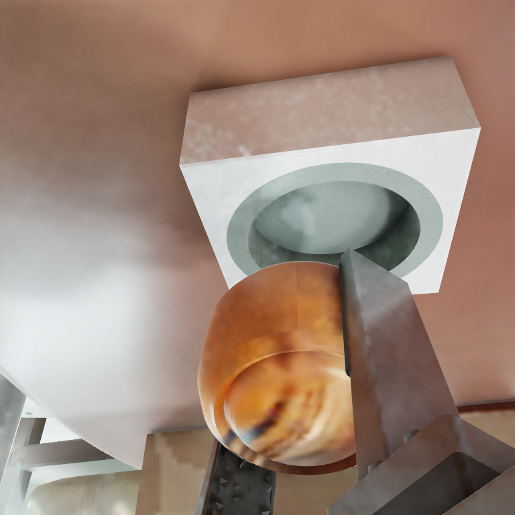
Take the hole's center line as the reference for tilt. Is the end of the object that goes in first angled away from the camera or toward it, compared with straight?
away
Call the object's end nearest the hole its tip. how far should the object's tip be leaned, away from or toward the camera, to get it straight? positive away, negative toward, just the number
-23°
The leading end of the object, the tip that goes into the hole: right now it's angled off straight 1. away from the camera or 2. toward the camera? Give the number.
1
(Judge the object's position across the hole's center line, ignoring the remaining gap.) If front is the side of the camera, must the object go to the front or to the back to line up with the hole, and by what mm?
To the front, 3.8 mm.
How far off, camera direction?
3.8 mm too far from the camera.
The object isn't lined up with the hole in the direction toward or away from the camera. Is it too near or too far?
Too far
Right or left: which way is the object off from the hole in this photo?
It's off to the left.
